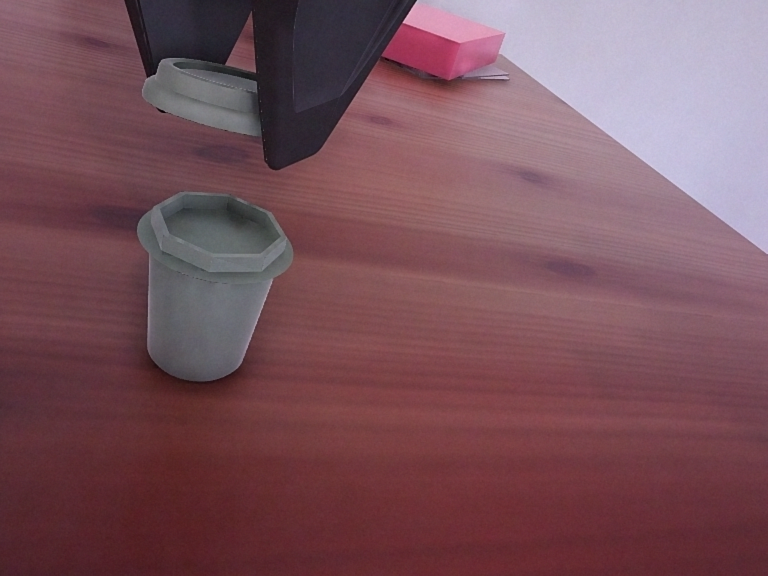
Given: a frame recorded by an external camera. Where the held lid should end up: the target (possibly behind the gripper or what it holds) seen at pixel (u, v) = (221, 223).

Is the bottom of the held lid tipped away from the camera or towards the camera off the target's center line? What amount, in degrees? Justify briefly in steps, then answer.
If it were straight, the held lid would be seen about 70° from end-on
It's seen about 79° from end-on
Its upper end leans 79 - 70 = 9° away from the camera, so its bottom points towards the camera
Answer: 9° towards

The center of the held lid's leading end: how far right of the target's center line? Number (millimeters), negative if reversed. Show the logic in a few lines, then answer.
Bottom at [234, 113], target at [221, 223]
Gap along the axis ≈ 26.4 mm
Pushed straight on, it lands at [213, 223]
Its miss has a component of 8.1 px left
Scale that way ≈ 4.53 px/mm
Offset = 8.1 / 4.53 = 1.8 mm
Answer: -1.8

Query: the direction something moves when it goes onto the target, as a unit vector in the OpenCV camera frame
[-0.30, 0.81, 0.51]

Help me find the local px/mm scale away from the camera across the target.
2.1

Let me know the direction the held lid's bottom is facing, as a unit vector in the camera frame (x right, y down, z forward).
[-0.25, 0.89, 0.38]

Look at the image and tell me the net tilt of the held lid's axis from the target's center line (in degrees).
9

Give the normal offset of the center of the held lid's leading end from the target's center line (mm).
2.0
